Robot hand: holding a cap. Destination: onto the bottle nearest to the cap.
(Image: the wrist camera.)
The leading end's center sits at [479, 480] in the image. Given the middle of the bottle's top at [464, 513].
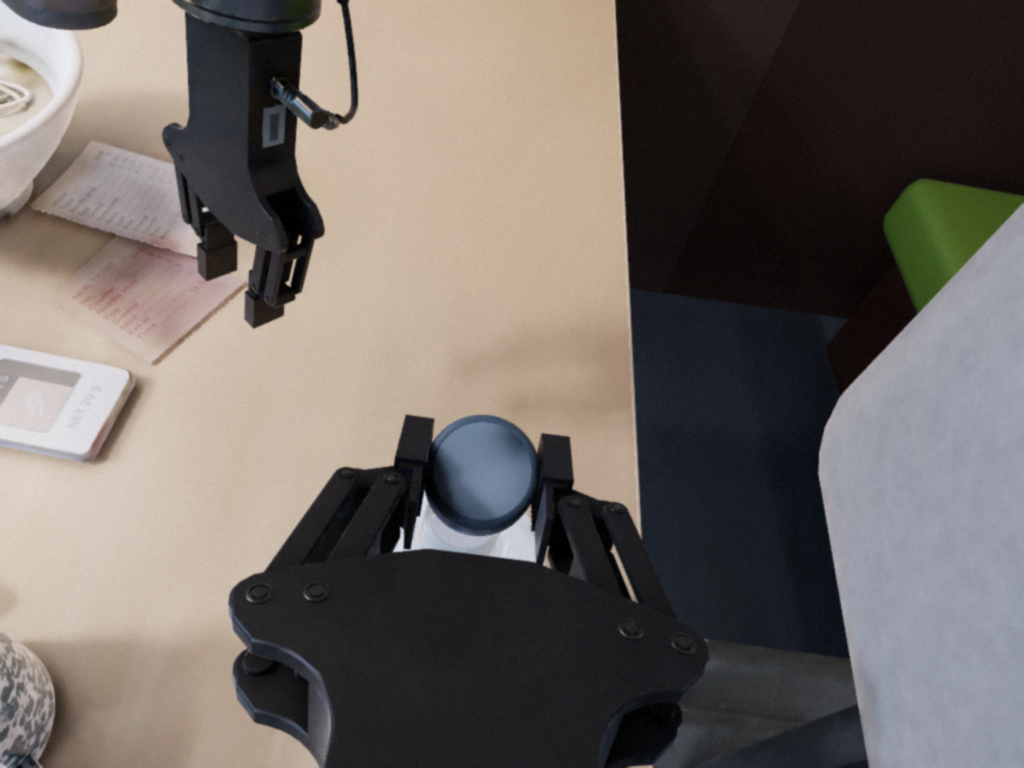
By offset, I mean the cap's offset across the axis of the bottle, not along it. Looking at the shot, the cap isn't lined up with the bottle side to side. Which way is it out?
Right

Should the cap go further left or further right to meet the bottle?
left

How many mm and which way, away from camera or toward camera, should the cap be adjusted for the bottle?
3.3 mm away from the camera.

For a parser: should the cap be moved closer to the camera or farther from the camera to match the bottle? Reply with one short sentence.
It should be moved farther from the camera.

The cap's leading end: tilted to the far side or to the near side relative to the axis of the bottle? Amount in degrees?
19° to the far side

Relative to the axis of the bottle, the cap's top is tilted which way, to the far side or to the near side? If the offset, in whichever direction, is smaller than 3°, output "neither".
Near side
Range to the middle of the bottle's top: 23.7 cm
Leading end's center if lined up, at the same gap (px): [474, 468]
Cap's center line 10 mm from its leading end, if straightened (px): [483, 463]
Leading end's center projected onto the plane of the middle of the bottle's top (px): [468, 524]
